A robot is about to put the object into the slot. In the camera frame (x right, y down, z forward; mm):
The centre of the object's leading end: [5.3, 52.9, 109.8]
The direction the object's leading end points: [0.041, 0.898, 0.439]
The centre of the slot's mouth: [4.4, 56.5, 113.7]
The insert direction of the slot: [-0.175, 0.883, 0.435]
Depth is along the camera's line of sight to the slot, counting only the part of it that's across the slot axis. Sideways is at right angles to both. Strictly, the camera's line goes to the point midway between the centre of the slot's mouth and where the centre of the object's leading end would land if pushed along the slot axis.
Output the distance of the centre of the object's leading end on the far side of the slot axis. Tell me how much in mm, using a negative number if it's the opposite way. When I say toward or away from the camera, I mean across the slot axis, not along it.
-2
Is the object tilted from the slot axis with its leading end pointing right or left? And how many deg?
12 deg right
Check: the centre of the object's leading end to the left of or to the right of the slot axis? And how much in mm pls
1 mm right
